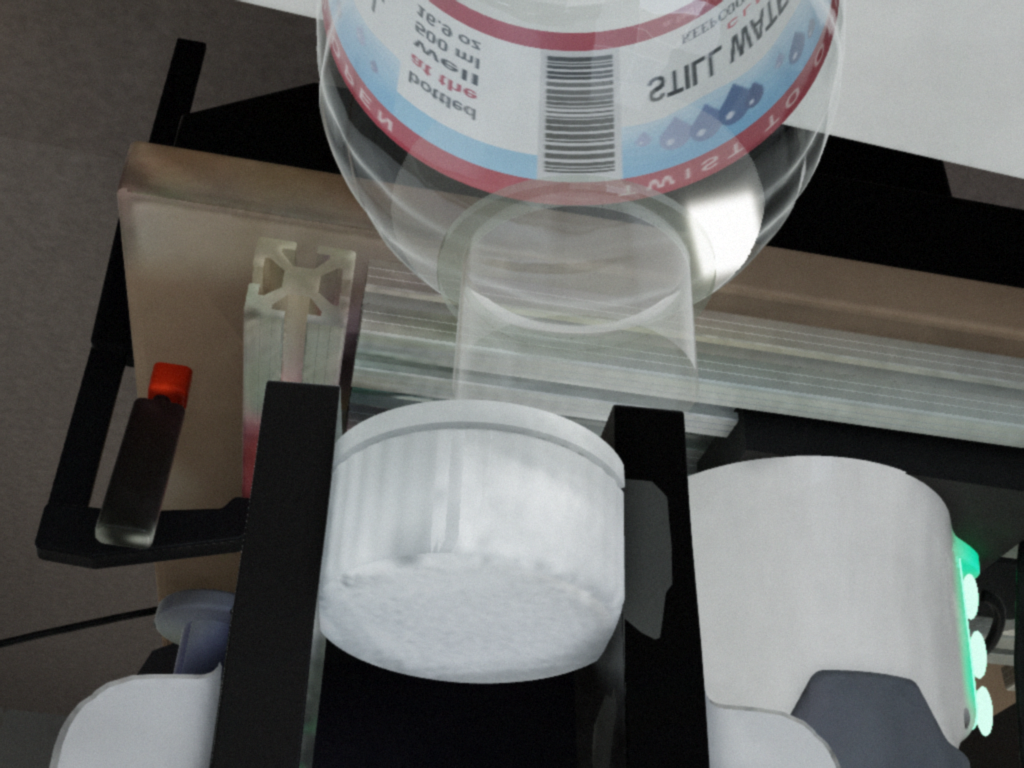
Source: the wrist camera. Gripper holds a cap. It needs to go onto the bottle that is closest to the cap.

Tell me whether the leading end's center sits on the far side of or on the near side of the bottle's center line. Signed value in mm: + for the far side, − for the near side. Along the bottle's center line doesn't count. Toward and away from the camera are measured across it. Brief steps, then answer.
Leading end at x=476, y=485, bottle at x=575, y=283
Gap along the axis ≈ 25.2 mm
Pushed straight on, it lands at x=489, y=277
Its miss has a component of 3.4 px to the near side
Scale that way ≈ 5.98 px/mm
Offset = 3.4 / 5.98 = 0.6 mm
Answer: -0.6
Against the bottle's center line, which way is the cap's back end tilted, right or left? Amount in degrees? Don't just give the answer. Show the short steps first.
Leading end at x=476, y=485
10 mm back along its center line: x=470, y=582
If it were straight, that would be at x=470, y=583
The difference has a component of 0.4 px right
At about 11.2 px/mm, that's 0.4 / 11.2 = 0.0 mm
Its back end leans asin(0.0 / 10) = 0° that way
Answer: 0 degrees
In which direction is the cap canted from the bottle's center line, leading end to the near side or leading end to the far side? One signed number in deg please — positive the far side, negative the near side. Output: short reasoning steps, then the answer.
If it were straight, the cap would be seen about 61° from end-on
It's seen about 60° from end-on
Its back end leans 61 - 60 = 1° to the near side, so its leading end points to the far side
Answer: 1
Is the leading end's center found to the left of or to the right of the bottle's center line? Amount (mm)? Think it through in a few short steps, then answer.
Leading end at x=476, y=485, bottle at x=575, y=283
Gap along the axis ≈ 25.2 mm
Pushed straight on, it lands at x=489, y=277
Its miss has a component of 86.0 px left
Scale that way ≈ 9.4 px/mm
Offset = 86.0 / 9.4 = 9.1 mm
Answer: 9.1 mm left
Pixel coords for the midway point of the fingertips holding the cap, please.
x=470, y=452
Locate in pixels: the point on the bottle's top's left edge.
x=435, y=278
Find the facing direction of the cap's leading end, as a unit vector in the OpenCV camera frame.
[0.03, -0.82, 0.58]
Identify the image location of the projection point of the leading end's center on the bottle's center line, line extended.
x=573, y=491
